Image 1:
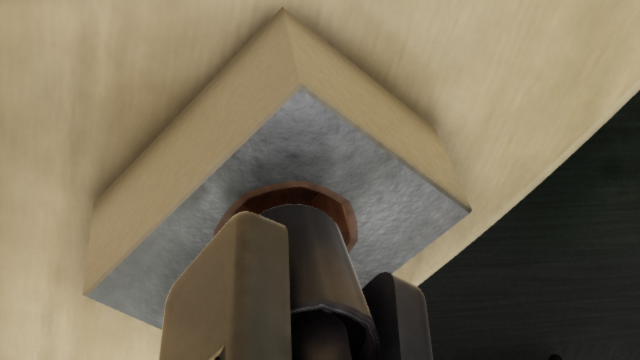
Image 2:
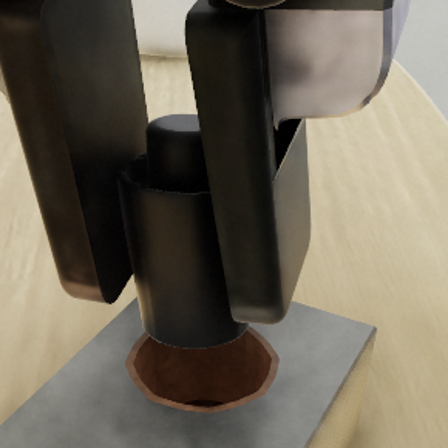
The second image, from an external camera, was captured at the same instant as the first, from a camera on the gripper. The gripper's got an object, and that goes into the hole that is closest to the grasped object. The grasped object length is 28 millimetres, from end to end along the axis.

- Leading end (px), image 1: (289, 246)
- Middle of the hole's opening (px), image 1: (287, 236)
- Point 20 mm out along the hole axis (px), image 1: (303, 338)
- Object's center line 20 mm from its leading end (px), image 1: (306, 343)
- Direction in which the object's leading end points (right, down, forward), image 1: [-0.14, -0.55, 0.83]
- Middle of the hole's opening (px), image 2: (203, 361)
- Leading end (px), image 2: (196, 321)
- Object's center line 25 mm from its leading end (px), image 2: (186, 150)
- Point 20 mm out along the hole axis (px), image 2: (202, 242)
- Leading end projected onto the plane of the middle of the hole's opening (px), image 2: (197, 349)
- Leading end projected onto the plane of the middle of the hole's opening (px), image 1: (286, 222)
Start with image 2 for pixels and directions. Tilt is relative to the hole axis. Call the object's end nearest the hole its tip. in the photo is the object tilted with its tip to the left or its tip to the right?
right
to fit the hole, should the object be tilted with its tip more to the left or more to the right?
left
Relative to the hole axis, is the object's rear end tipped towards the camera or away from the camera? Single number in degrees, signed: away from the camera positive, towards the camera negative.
+6.3
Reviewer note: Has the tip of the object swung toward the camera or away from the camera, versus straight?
The tip has swung 6.3° toward the camera.
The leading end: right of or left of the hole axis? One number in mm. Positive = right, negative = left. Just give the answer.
-1.0
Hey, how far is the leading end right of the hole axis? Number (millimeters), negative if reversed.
-1.0
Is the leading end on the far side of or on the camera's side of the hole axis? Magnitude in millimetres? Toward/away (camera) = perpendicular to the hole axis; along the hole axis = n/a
Far side, 2.9 mm
